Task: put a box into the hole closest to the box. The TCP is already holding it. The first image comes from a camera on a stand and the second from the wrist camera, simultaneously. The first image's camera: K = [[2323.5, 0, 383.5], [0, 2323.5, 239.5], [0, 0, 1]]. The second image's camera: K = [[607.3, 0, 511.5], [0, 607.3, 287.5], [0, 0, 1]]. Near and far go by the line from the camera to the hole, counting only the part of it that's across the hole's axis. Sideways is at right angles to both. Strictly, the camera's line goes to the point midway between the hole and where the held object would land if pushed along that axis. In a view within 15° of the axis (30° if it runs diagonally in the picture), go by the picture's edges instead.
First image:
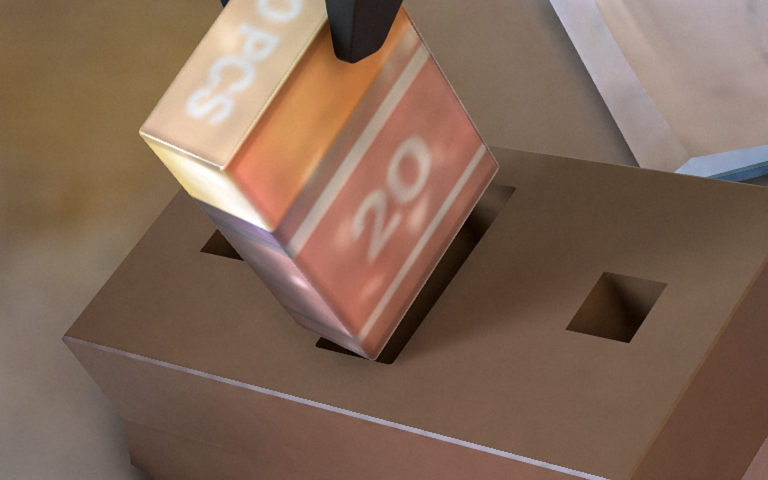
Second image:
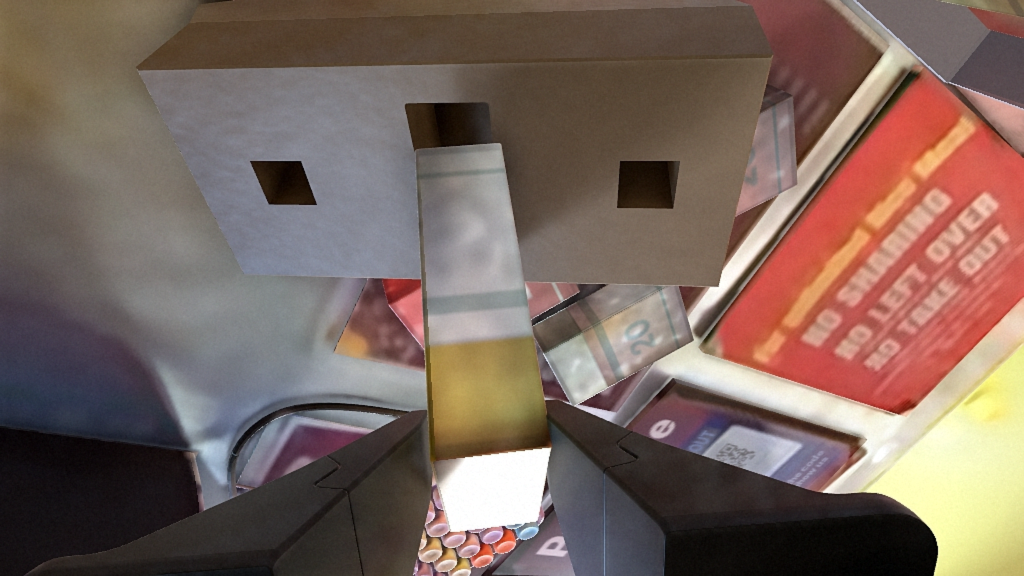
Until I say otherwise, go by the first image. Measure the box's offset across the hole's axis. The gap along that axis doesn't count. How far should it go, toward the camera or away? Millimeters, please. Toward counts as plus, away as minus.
-4.1 mm

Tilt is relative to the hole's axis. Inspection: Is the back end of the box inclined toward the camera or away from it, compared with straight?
The back end is inclined 16.5° toward the camera.

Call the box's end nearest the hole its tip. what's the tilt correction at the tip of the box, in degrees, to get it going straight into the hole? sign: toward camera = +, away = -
+16.5°

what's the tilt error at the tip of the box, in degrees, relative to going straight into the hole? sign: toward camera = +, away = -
-16.5°

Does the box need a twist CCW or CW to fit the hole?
It needs a 4.9° twist CCW.

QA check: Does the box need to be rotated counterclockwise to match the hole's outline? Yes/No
Yes

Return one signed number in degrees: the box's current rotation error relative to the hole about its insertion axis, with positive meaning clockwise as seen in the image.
4.9
